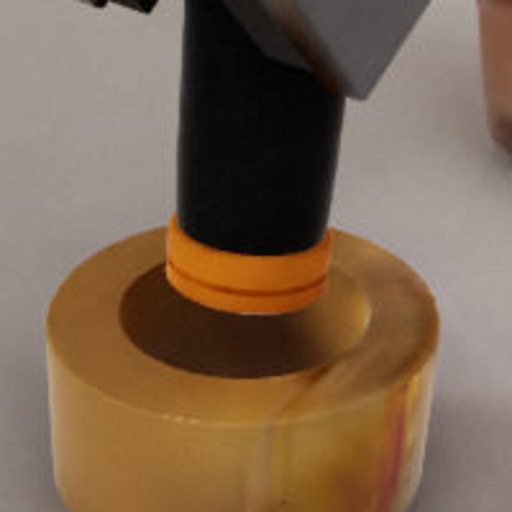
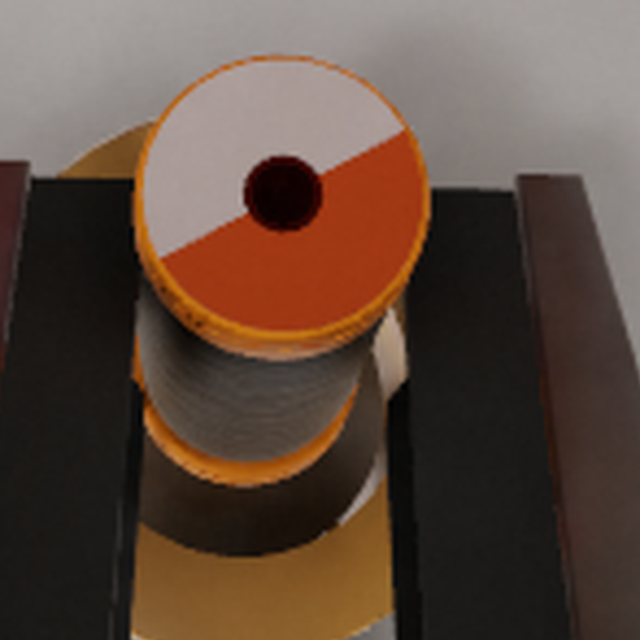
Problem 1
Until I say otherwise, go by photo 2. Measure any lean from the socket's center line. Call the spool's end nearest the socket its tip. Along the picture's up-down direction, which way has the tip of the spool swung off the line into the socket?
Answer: Downward
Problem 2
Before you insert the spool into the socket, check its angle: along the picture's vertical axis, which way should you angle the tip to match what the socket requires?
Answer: Up
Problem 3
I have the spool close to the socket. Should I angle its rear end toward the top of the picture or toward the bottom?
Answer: Bottom
